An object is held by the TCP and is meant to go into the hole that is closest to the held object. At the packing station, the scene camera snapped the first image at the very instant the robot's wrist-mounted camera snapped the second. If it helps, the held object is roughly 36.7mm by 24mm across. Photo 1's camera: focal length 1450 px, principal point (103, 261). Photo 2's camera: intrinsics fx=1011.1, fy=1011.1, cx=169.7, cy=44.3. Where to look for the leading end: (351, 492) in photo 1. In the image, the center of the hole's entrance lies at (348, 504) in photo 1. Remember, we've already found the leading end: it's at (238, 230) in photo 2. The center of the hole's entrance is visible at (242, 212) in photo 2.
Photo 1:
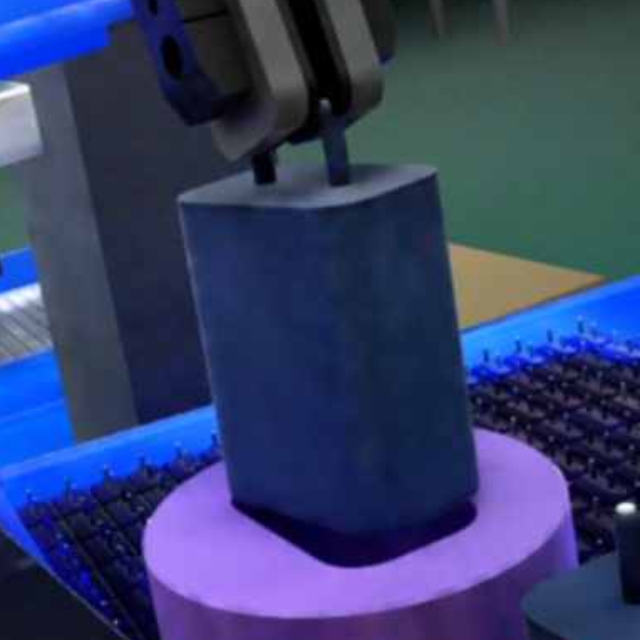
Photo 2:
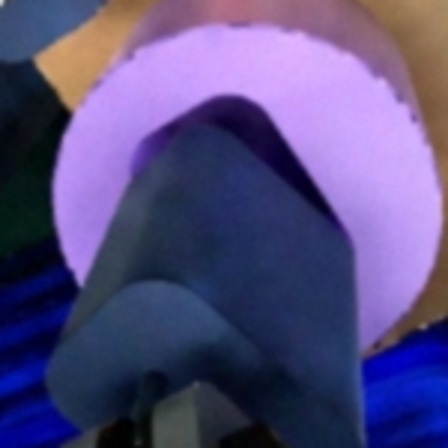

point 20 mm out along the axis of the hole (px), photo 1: (326, 379)
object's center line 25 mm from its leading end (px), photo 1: (326, 334)
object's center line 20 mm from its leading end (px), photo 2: (226, 296)
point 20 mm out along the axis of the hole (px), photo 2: (232, 273)
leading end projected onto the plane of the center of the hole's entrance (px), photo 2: (238, 228)
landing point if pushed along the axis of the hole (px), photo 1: (352, 496)
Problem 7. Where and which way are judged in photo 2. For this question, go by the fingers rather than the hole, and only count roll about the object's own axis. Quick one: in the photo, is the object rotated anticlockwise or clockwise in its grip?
It's rotated anticlockwise in its grip.
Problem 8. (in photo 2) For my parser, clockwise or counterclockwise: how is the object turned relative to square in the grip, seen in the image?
counterclockwise
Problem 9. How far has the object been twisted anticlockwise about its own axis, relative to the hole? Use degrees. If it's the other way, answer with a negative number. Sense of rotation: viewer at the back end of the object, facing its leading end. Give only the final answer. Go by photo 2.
14
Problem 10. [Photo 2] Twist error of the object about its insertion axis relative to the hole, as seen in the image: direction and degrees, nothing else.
counterclockwise 14°
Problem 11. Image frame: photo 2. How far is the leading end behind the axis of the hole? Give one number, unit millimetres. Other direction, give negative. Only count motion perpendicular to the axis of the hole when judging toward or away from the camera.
2.7
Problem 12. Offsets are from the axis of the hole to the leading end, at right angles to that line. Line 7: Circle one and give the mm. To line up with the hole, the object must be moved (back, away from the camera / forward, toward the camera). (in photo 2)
Forward, toward the camera, 2.7 mm
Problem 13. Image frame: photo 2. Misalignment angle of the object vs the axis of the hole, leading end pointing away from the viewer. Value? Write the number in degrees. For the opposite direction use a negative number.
-2
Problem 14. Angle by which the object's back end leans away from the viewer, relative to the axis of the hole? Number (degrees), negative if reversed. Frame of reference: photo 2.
2
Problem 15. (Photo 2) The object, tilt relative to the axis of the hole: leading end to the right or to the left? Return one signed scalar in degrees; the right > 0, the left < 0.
0
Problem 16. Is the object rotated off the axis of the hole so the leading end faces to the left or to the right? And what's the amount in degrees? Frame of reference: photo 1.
1° left
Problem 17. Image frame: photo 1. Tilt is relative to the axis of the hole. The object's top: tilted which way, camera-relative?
Away from the camera.
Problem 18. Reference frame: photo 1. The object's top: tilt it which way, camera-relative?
Toward the camera.
